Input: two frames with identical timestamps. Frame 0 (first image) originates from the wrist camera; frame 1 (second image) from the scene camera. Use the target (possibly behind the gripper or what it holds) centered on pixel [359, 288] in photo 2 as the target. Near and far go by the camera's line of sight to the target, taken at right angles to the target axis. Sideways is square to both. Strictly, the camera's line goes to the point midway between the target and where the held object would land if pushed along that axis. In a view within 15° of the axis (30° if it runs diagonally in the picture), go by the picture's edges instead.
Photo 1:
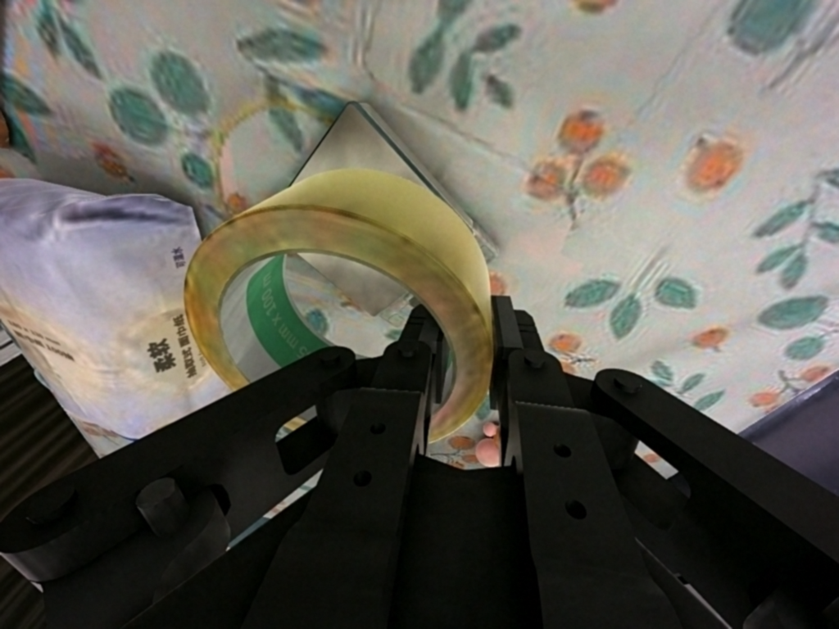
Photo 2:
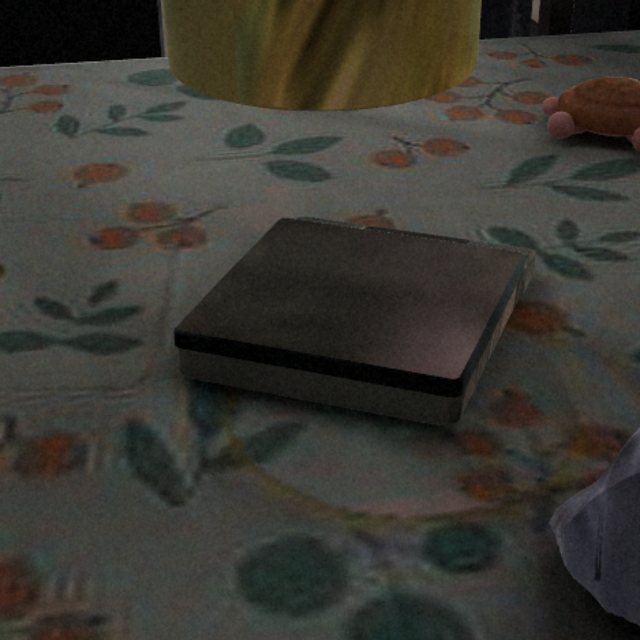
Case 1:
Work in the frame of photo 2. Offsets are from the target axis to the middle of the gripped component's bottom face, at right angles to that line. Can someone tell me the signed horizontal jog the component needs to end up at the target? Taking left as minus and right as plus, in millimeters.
+12 mm

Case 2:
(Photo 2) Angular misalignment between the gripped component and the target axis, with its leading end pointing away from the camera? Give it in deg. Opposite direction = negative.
1

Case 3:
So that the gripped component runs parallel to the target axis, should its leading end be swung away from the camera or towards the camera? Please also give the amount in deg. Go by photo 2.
towards, 1 deg

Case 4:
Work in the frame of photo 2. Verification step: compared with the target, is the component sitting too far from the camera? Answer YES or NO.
YES
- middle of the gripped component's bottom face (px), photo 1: (371, 293)
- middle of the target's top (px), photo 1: (364, 230)
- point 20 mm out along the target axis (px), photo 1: (354, 244)
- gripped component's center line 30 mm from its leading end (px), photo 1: (348, 337)
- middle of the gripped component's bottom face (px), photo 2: (323, 58)
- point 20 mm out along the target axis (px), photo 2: (360, 235)
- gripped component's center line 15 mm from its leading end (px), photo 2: (322, 11)
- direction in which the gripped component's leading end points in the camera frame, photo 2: [0.01, 0.82, 0.57]
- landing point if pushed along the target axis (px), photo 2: (324, 262)
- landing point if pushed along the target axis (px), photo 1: (402, 229)
